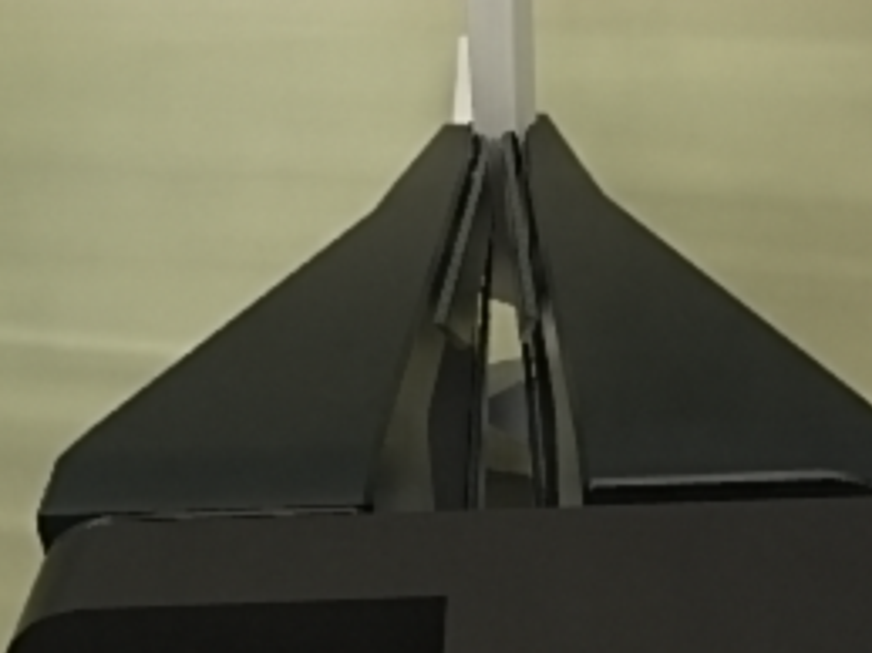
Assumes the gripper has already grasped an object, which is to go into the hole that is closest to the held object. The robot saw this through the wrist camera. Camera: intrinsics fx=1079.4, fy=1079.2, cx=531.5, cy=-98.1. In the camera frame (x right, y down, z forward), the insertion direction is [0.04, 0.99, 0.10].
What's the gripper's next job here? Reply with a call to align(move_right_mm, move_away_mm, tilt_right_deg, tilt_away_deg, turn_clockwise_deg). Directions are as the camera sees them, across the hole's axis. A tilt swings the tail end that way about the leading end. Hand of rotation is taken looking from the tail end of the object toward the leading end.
align(1.9, -10.8, 0, 13, 19)
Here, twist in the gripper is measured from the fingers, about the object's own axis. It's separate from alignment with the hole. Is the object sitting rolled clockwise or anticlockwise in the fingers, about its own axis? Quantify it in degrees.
clockwise, 28.2°
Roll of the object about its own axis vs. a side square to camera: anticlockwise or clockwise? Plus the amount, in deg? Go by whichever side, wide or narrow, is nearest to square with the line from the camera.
clockwise, 30.1°
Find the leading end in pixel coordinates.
(512, 291)
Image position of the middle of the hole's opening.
(531, 409)
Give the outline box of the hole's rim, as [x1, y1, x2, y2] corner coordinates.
[466, 374, 597, 449]
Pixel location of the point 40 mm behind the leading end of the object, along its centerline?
(500, 23)
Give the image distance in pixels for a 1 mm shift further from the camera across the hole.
4.5
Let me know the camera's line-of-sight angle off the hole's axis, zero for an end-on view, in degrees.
58.9°
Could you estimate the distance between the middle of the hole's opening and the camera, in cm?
15.0 cm
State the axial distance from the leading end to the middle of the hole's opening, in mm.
10.5 mm
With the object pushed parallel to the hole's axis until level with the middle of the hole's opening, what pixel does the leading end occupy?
(515, 365)
